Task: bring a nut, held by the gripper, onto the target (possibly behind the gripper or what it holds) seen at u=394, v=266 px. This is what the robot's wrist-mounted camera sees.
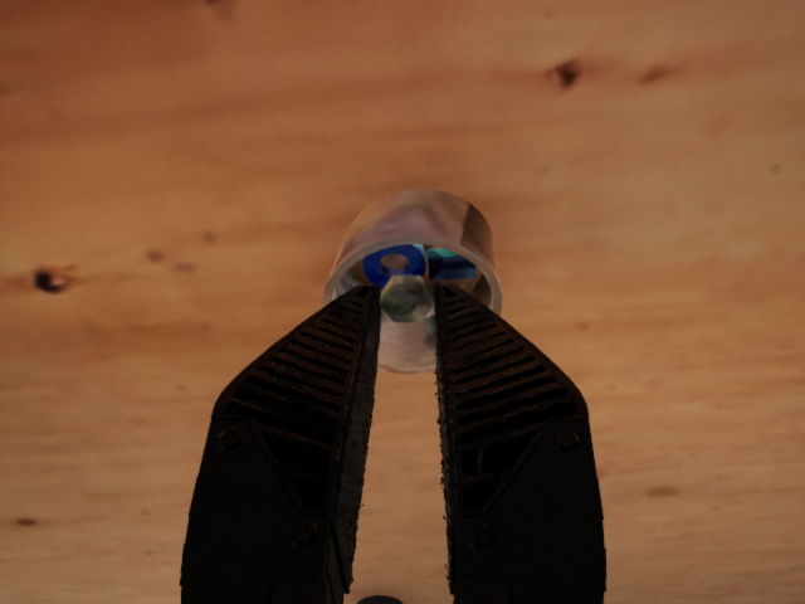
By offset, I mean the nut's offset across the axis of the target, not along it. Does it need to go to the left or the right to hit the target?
left

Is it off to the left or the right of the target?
right

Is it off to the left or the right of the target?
right

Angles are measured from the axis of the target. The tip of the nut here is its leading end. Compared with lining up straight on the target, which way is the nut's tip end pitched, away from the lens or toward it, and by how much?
Toward the lens, 5°

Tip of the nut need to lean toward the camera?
No

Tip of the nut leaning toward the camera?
Yes

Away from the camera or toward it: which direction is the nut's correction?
Toward the camera.

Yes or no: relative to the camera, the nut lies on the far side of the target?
Yes

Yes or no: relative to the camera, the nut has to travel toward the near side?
Yes
